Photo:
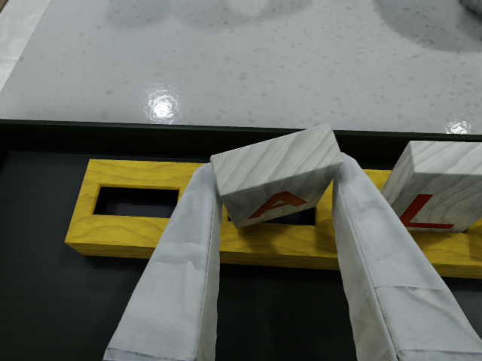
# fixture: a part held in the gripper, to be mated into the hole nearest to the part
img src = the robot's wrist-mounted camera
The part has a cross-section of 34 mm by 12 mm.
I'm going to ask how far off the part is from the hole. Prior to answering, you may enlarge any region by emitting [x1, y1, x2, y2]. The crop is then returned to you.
[150, 50, 390, 290]
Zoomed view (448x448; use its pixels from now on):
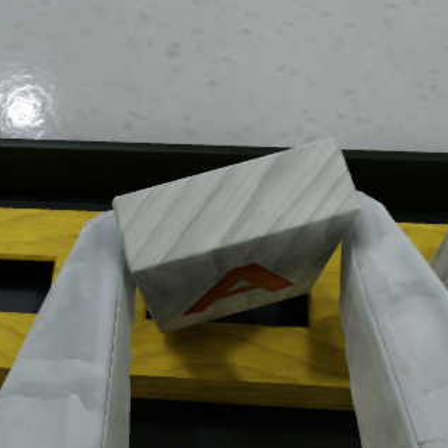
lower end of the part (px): (227, 287)
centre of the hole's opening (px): (227, 293)
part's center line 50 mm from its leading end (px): (234, 216)
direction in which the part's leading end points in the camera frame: [0.06, 0.27, 0.96]
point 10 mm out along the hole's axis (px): (228, 274)
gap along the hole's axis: 4 mm
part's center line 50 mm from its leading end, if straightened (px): (232, 154)
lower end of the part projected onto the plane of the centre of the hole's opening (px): (227, 295)
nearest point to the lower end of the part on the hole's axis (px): (227, 285)
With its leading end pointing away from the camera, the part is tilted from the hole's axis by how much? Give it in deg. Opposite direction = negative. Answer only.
12
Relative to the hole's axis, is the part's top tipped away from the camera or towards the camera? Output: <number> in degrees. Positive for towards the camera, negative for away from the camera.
12
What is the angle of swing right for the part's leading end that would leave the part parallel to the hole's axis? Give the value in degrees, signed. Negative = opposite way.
1
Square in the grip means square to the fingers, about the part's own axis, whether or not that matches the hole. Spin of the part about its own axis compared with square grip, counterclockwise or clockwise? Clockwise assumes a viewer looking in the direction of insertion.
counterclockwise
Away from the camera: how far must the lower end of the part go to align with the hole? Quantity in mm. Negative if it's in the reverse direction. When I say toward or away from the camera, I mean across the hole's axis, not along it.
0
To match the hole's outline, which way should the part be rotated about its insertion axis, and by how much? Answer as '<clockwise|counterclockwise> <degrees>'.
clockwise 19
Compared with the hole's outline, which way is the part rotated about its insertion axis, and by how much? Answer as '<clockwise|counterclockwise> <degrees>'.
counterclockwise 19
